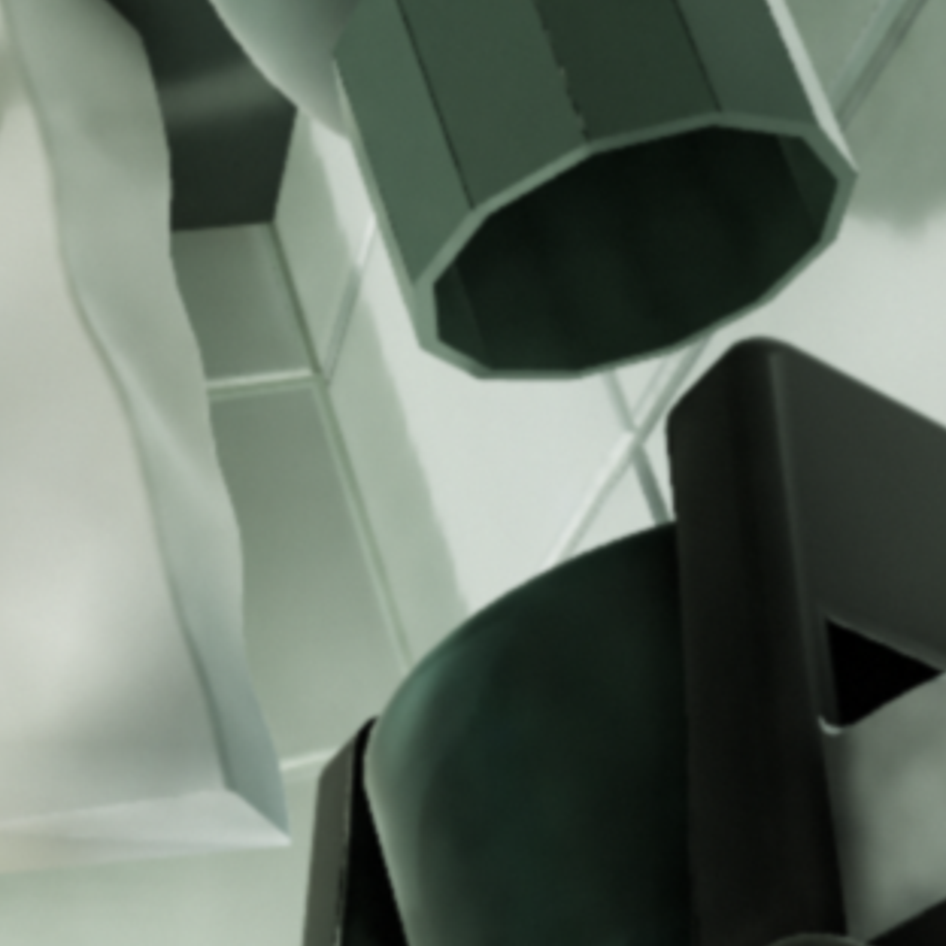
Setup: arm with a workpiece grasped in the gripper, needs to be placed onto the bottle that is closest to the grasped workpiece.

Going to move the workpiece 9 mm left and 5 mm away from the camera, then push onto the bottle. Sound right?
No. That move goes the wrong way. Tilt the workpiece's back end 8 degrees away from the camera, pivoting on its leading end. Move the workpiece 9 mm right and 5 mm away from the camera. Then guide it straight on.
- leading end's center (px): (639, 658)
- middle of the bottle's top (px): (636, 262)
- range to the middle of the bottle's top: 12.5 cm
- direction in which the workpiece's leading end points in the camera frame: [-0.33, -0.86, 0.40]
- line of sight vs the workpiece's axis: 66 degrees
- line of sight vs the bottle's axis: 62 degrees
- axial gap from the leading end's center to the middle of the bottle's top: 29 mm
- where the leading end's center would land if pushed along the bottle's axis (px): (502, 278)
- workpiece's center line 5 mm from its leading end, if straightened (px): (665, 730)
